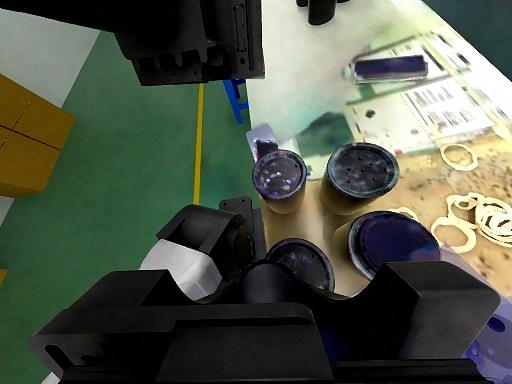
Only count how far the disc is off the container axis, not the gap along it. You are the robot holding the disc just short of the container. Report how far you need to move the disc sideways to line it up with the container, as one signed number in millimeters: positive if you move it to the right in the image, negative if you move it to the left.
+27.9 mm
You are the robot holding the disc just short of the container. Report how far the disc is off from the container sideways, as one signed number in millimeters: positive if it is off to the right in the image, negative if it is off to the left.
-27.9 mm
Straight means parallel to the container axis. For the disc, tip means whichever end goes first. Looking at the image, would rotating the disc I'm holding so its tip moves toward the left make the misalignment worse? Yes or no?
Yes
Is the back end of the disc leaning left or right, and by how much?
Right, 12.9°
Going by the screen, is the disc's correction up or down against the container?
The correction is up on the screen.
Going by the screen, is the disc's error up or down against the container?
The error is down on the screen.
